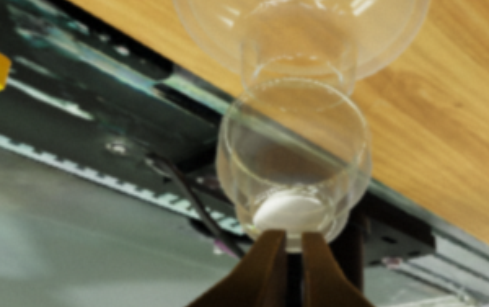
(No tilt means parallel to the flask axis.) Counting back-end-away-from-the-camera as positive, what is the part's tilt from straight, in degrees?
-22 degrees
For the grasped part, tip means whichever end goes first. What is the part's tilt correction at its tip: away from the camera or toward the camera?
The tip needs 22° toward the camera.
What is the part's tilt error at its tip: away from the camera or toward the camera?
The tip is off by 22° away from the camera.
